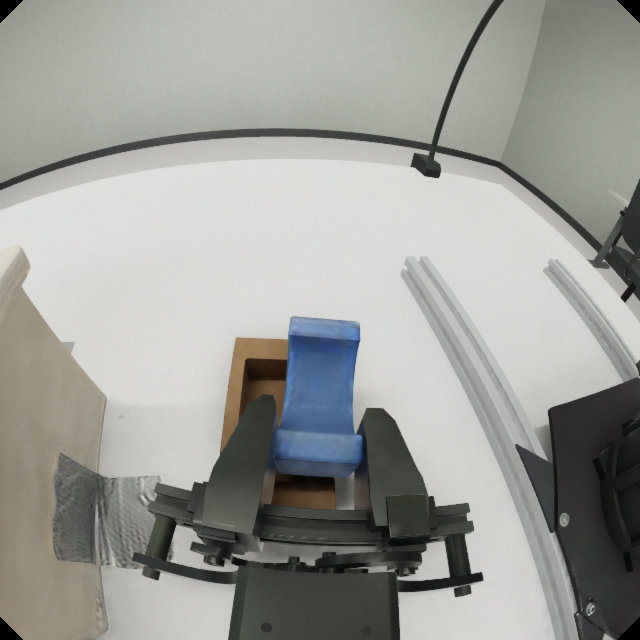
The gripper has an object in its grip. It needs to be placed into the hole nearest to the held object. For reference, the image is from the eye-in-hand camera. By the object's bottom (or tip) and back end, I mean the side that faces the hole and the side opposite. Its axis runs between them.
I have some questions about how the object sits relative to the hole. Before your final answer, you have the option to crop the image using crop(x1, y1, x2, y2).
crop(190, 260, 490, 560)
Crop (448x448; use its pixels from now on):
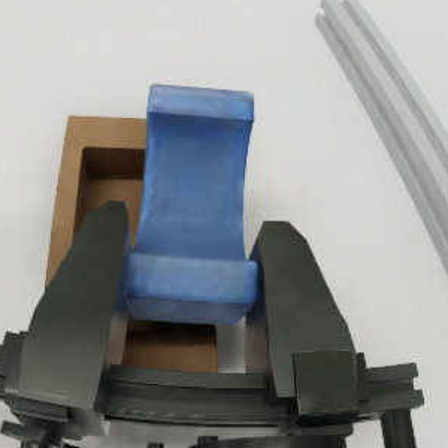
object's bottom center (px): (190, 225)
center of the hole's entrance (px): (123, 231)
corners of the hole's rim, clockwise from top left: (82, 146), (173, 149), (176, 331), (65, 327)
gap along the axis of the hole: 3.4 mm
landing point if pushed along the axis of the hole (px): (189, 230)
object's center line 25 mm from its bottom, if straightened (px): (199, 185)

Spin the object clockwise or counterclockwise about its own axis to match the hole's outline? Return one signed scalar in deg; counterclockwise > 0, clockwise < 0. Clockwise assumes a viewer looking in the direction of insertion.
5

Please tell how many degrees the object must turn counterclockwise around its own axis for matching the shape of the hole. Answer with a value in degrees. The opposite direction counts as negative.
5

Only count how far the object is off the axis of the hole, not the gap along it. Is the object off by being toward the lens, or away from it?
Away from the lens, 2.4 mm.

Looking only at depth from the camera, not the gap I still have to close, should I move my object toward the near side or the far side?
Toward the near side.

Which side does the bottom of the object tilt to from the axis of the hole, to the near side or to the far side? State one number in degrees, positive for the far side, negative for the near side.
3

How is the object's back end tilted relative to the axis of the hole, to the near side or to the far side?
near side

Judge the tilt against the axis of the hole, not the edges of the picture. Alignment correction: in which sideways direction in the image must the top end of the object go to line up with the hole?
Right

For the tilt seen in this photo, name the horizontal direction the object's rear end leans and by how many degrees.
Left, 2°
